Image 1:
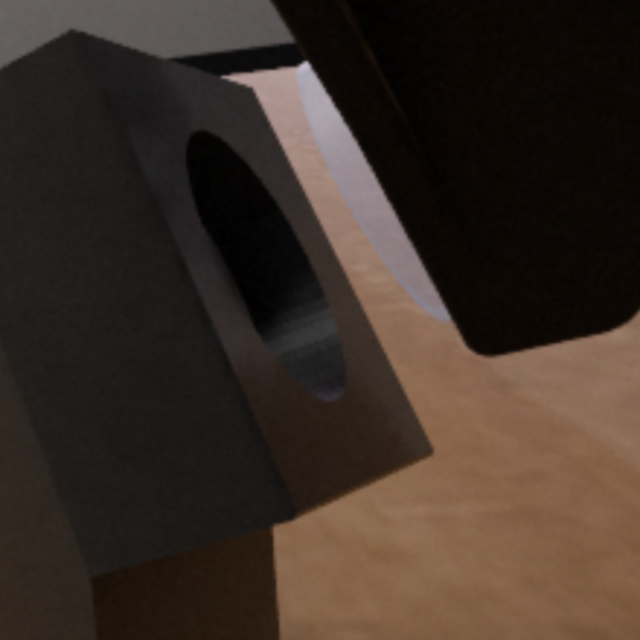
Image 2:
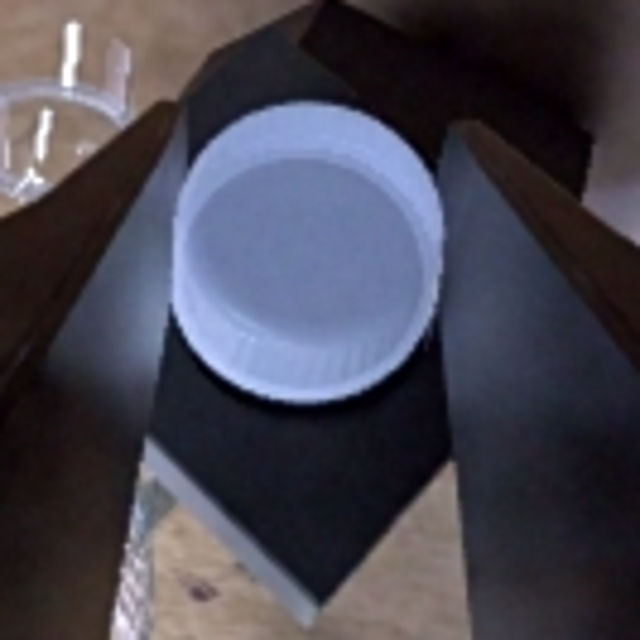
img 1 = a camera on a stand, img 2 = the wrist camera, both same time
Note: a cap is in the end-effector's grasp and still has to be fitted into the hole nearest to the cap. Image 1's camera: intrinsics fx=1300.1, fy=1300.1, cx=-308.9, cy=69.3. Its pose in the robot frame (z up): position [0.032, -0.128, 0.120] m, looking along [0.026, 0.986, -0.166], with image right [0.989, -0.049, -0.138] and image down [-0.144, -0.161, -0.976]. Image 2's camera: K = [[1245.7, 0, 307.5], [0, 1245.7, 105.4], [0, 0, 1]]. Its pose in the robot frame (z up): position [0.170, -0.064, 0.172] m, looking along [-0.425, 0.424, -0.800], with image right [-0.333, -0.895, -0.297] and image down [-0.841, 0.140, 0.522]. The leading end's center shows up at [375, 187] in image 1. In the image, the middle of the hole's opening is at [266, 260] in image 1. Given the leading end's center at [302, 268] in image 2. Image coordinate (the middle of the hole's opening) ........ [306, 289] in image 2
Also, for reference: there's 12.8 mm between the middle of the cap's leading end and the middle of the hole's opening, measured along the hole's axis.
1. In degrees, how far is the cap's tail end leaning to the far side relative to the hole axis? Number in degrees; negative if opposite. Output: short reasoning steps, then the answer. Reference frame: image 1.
Leading end at [375, 187]
10 mm back along its center line: [479, 144]
If it were straight, that would be at [479, 144]
The difference has a component of 0.1 px to the near side
At about 1.45 px/mm, that's 0.1 / 1.45 = 0.1 mm
Its tail end leans asin(0.1 / 10) = 1° that way, so its leading end points to the far side
So: -1
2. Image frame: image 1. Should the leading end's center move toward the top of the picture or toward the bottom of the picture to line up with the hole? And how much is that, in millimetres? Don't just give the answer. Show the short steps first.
Leading end at [375, 187], hole at [266, 260]
Gap along the axis ≈ 12.8 mm
Pushed straight in, it lands at [254, 237]
Its miss has a component of 25.8 px toward the top of the picture
Scale that way ≈ 10.03 px/mm
Offset = 25.8 / 10.03 = 2.6 mm
So: down, 2.6 mm
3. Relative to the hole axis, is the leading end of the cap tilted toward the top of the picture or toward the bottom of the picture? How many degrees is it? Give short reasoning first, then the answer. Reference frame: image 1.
Leading end at [375, 187]
10 mm back along its center line: [479, 144]
If it were straight, that would be at [479, 144]
The difference has a component of 0.5 px toward the top of the picture
At about 11.06 px/mm, that's 0.5 / 11.06 = 0.0 mm
Its tail end leans asin(0.0 / 10) = 0° that way
So: 0°
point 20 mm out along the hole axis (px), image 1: [464, 181]
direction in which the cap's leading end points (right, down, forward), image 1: [-0.70, 0.46, 0.55]
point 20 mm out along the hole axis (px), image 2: [318, 220]
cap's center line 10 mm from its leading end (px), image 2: [309, 232]
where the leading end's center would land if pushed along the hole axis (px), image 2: [295, 308]
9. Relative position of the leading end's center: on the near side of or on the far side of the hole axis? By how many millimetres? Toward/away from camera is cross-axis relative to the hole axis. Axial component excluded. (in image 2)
near side, 2.5 mm
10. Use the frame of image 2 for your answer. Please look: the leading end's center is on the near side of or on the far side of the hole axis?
near side
